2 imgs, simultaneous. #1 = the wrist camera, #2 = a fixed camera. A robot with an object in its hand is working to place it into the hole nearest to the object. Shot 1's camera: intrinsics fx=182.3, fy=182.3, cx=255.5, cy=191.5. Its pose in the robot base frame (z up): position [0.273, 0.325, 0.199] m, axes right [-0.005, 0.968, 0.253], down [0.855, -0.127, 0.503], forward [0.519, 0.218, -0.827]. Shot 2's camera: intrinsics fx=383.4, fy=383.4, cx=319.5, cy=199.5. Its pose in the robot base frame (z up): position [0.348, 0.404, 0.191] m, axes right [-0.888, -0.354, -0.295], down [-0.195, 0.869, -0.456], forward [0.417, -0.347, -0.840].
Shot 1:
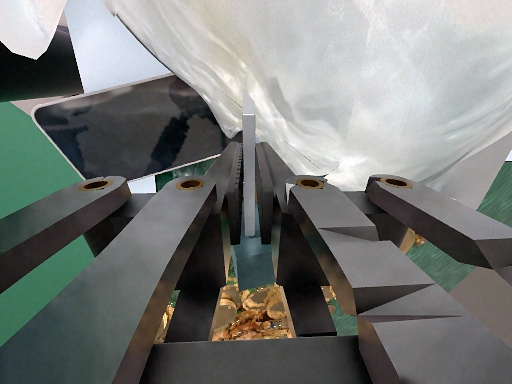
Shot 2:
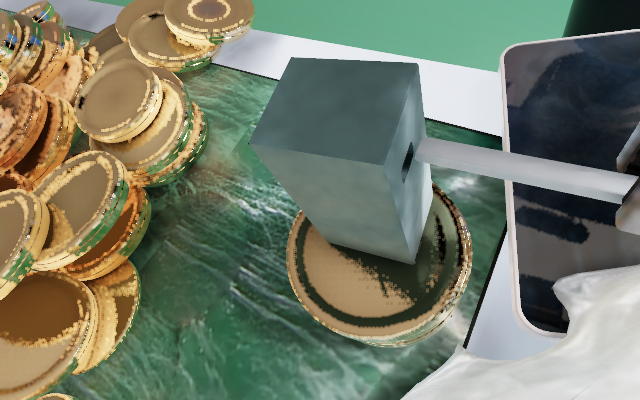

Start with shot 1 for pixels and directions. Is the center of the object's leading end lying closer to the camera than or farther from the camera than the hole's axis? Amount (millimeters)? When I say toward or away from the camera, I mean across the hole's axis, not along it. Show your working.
Shot 1: leading end at (249, 234), hole at (255, 234)
Shot 2: leading end at (417, 148), hole at (407, 162)
Let g be the gap along the axis, d the offset away from shot 1's camera, and s the offset to the right in shot 1
s ≈ -4.0 mm
In shot 1 it looks -0.2 mm out along the axis: 0.72 g + 0.7 d + 0.01 s = -0.2
In shot 2 it looks 2.0 mm out along the axis: 0.97 g + 0.16 d - 0.16 s = 2.0
Solving: g = 1.7 mm, d = -2.0 mm
Answer: 2.0 mm closer
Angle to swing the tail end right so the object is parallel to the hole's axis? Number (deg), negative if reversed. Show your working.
Leading end at (249, 234)
50 mm back along its center line: (249, 171)
If it were straight, that would be at (248, 173)
The difference has a component of 0.5 px right
At about 1.63 px/mm, that's 0.5 / 1.63 = 0.3 mm
Its tail end leans asin(0.3 / 50) = 0° that way
Answer: 0
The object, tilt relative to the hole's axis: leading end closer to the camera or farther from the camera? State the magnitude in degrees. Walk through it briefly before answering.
If it were straight, the object would be seen about 46° from end-on
It's seen about 50° from end-on
Its tail end leans 50 - 46 = 4° farther from the camera, so its leading end points closer to the camera
Answer: 4 deg closer
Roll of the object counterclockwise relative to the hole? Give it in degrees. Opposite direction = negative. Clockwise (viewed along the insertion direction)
-12
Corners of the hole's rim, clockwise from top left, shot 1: (247, 232), (260, 229), (263, 236), (249, 239)
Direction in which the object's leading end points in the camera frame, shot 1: [-0.01, 0.89, 0.45]
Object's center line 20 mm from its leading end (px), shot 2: (495, 163)
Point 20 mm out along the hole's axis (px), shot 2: (485, 174)
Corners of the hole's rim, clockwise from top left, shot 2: (411, 138), (414, 153), (403, 186), (400, 172)
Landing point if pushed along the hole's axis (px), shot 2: (411, 147)
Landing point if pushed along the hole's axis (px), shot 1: (249, 236)
